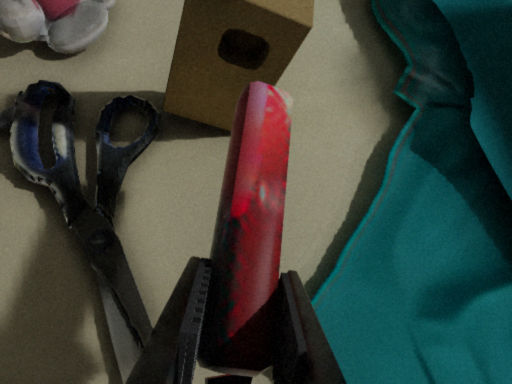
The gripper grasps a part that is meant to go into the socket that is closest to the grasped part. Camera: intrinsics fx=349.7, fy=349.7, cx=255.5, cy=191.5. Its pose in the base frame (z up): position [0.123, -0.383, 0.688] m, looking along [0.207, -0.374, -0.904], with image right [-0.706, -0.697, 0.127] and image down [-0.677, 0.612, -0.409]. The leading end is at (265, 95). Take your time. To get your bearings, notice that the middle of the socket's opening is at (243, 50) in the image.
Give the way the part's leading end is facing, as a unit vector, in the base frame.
[0.62, -0.79, -0.02]
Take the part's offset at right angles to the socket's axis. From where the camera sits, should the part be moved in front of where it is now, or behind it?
behind
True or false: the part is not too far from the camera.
True
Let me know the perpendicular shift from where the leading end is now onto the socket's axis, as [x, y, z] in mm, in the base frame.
[9.7, 7.8, -6.6]
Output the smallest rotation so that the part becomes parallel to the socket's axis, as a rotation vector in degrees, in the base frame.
[-1, -1, 0]
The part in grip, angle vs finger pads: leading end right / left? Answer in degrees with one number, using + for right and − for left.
0
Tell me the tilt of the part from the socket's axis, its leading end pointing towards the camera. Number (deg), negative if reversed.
-1
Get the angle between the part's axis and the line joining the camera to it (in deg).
49°
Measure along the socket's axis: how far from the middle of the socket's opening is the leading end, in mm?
29.8 mm
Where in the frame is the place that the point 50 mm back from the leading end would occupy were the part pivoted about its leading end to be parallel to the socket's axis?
(252, 205)
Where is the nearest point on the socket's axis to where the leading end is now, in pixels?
(234, 100)
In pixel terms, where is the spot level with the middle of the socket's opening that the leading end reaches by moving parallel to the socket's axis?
(271, 43)
